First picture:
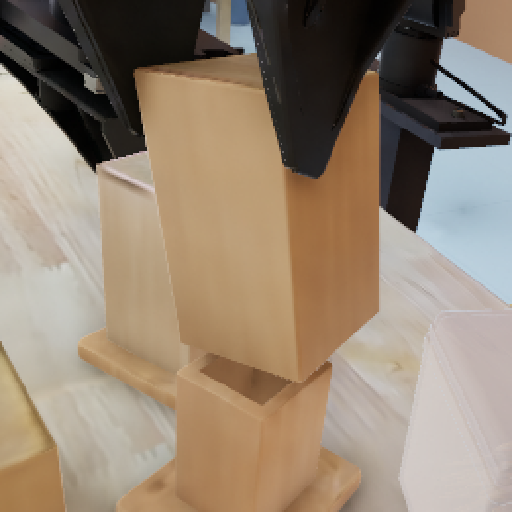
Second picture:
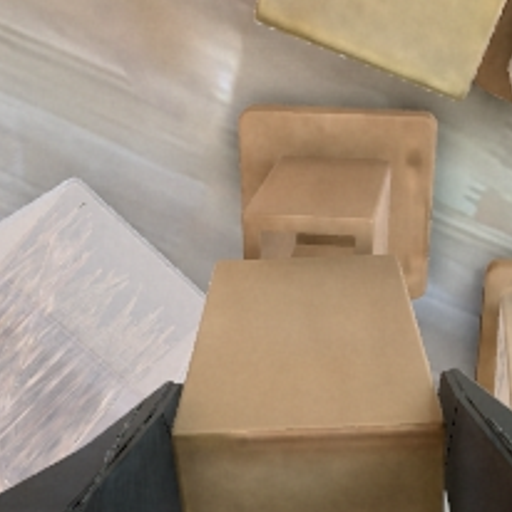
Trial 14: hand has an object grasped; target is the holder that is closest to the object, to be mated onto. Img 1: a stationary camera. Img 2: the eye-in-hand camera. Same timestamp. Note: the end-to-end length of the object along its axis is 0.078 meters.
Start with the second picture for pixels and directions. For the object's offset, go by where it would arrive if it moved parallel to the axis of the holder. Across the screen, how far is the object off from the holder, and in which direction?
6.0 mm to the right

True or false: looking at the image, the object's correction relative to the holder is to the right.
False

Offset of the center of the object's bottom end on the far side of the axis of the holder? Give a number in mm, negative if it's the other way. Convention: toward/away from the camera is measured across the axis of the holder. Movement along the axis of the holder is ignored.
12.1

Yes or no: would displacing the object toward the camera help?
Yes

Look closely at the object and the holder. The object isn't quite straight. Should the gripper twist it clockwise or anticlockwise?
clockwise

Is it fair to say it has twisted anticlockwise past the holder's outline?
Yes

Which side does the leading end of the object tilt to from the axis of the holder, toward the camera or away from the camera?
Away

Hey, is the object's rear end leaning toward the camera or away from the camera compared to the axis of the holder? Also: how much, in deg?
Toward, 5 degrees

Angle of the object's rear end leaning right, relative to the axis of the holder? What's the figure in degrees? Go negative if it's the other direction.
8

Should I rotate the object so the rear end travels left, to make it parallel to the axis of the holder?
Yes

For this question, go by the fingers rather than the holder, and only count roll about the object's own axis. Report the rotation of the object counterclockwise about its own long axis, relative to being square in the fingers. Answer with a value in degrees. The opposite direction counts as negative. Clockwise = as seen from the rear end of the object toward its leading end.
0
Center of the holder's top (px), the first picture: [258, 367]
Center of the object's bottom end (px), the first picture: [286, 325]
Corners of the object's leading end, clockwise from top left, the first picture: [177, 343], [275, 280], [381, 310], [301, 384]
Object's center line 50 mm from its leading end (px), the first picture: [274, 172]
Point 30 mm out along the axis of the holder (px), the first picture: [265, 283]
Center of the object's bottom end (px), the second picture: [310, 340]
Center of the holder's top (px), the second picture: [307, 277]
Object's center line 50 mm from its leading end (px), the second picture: [313, 449]
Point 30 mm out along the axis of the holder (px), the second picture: [285, 331]
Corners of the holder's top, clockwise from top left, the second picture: [239, 211], [375, 218], [371, 339], [245, 331]
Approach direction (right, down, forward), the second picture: [0.12, -0.50, 0.86]
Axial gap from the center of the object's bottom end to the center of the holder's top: 7.0 mm
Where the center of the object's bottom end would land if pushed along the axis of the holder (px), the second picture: [315, 327]
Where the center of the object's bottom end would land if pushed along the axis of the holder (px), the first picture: [284, 343]

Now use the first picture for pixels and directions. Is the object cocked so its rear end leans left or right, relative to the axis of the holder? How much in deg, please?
Left, 9 degrees
